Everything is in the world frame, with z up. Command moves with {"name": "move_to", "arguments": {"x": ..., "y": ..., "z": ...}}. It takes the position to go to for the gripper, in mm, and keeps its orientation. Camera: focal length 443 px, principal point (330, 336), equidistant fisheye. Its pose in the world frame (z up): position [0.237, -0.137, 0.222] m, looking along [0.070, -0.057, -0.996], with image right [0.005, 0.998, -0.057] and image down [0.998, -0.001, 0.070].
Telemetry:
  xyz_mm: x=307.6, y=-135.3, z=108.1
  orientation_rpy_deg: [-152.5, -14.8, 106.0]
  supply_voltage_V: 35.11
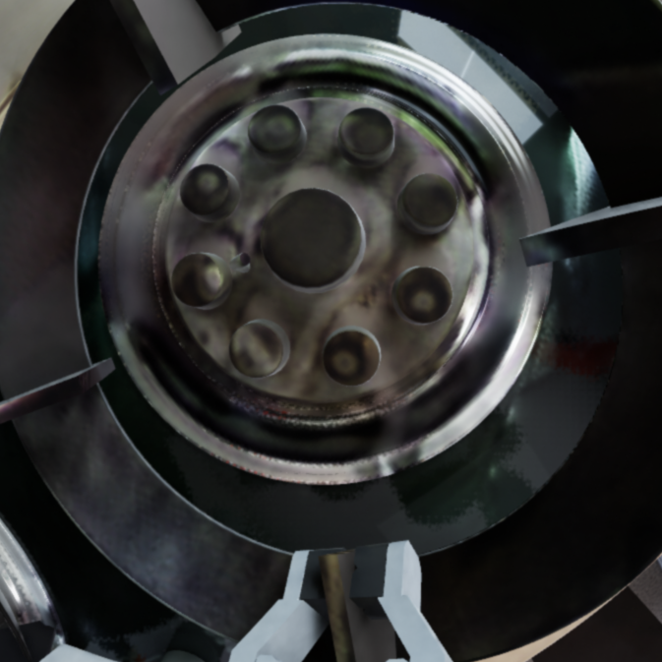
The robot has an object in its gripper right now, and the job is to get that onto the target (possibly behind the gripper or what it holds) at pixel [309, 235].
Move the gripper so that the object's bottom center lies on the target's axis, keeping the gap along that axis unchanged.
{"name": "move_to", "arguments": {"x": 282.3, "y": -142.3, "z": 108.1}}
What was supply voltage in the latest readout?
35.11 V
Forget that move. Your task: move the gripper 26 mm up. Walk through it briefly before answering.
Now at x=307.6, y=-135.3, z=108.1
Move by x=0.0, y=0.0, z=26.0
x: 307.6 + 0.0 = 307.6
y: -135.3 + 0.0 = -135.3
z: 108.1 + 26.0 = 134.1
=> {"name": "move_to", "arguments": {"x": 307.6, "y": -135.3, "z": 134.1}}
